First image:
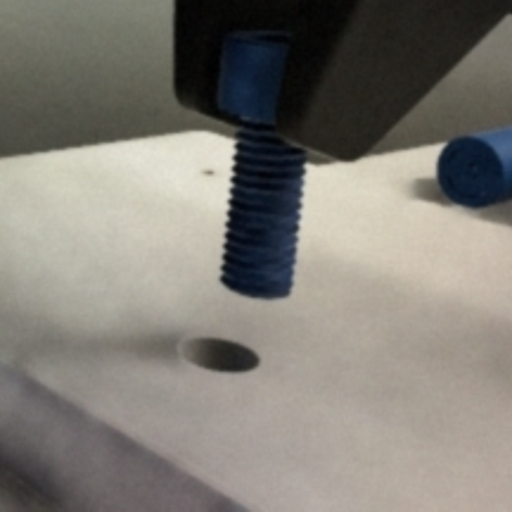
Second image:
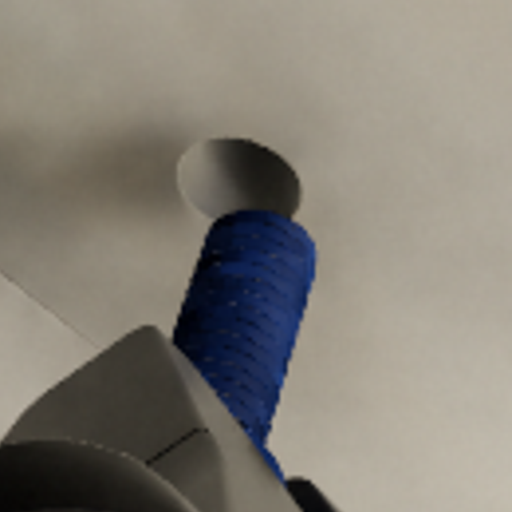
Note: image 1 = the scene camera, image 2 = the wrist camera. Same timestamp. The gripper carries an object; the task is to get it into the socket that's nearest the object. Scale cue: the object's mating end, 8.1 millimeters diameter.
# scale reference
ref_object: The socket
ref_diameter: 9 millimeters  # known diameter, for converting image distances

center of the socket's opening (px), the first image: (218, 353)
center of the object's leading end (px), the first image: (255, 287)
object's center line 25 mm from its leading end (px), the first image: (279, 71)
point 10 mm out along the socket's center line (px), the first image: (228, 270)
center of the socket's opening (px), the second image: (238, 185)
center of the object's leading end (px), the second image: (261, 250)
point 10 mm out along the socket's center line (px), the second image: (208, 284)
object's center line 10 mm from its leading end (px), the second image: (229, 354)
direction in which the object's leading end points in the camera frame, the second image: [0.24, -0.64, 0.73]
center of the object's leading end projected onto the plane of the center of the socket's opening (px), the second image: (283, 173)
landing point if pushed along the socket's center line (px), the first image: (247, 351)

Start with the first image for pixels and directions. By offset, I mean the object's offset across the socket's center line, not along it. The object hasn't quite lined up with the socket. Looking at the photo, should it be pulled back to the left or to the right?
It should be pulled back to the left.

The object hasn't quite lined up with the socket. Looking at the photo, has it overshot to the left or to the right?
It has overshot to the right.

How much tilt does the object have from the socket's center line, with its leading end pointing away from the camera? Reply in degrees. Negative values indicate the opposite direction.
-0.7

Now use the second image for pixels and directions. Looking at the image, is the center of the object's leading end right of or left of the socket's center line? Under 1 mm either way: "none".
right

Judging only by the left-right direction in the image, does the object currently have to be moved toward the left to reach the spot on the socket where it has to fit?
Yes
